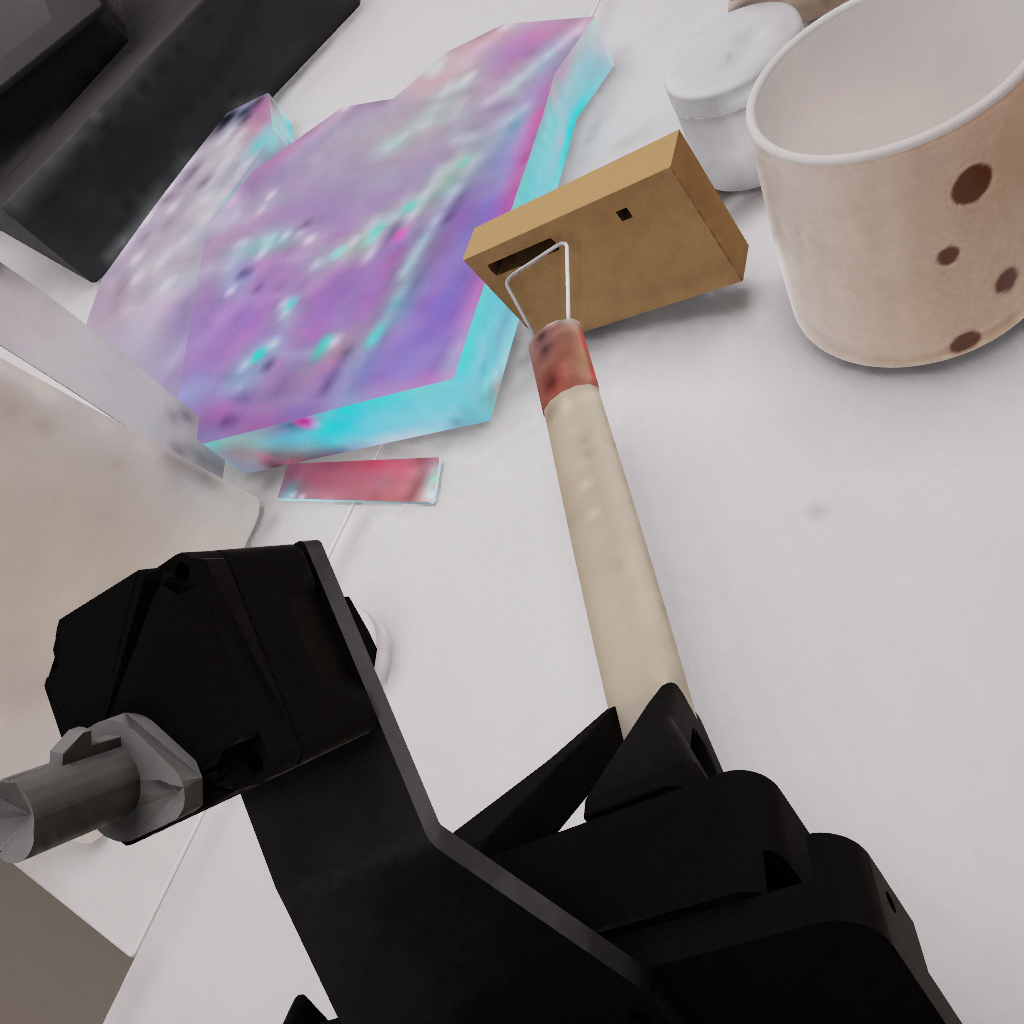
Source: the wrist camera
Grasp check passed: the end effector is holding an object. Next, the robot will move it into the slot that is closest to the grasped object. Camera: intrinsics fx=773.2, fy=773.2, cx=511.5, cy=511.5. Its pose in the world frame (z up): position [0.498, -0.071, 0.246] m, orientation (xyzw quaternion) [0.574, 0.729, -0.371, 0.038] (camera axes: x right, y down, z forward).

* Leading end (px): [534, 258]
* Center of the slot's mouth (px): [522, 257]
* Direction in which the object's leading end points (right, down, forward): [-0.13, -0.77, 0.62]
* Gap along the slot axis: 6 mm
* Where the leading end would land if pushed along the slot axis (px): [537, 248]

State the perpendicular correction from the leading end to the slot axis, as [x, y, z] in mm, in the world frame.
[1.0, -9.3, -2.8]

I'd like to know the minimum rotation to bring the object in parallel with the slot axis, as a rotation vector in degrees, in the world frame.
[0, 0, -25]

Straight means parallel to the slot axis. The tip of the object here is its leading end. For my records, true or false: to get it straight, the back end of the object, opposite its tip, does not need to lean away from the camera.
False

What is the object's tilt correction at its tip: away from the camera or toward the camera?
The tip needs 17° toward the camera.

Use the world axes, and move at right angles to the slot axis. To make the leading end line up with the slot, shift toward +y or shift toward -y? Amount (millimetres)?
-y, 9 mm

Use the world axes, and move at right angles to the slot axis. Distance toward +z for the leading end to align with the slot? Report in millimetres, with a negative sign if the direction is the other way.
-3

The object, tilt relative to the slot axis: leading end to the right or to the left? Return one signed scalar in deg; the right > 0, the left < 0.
-18

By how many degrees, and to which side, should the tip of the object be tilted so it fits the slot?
18° to the right

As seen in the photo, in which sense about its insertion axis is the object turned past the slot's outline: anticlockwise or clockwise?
clockwise

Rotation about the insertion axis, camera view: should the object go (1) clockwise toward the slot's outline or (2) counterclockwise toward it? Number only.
2

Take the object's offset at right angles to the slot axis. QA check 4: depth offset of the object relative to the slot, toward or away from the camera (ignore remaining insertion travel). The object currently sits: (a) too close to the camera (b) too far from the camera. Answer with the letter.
a

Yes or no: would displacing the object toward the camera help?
No

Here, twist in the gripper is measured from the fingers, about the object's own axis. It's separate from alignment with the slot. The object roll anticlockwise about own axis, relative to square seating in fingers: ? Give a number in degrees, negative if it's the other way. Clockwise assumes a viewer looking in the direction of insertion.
-2

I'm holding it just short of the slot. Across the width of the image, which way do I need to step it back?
To the left.

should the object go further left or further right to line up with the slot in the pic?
further left
